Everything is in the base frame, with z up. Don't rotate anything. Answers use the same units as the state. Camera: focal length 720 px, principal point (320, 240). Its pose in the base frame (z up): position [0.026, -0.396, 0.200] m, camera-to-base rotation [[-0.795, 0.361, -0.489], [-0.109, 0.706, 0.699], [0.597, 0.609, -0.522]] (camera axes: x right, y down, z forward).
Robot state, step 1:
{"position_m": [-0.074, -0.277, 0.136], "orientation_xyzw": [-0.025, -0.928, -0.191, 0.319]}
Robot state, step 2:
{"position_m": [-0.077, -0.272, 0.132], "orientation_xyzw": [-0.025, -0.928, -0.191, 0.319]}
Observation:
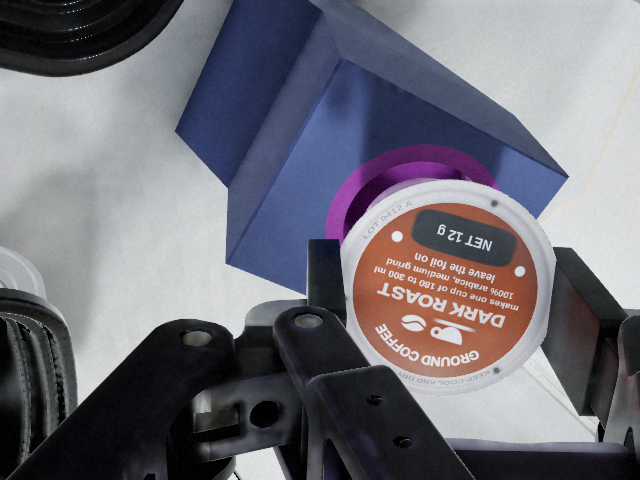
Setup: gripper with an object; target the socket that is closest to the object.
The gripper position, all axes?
[-0.077, -0.272, 0.132]
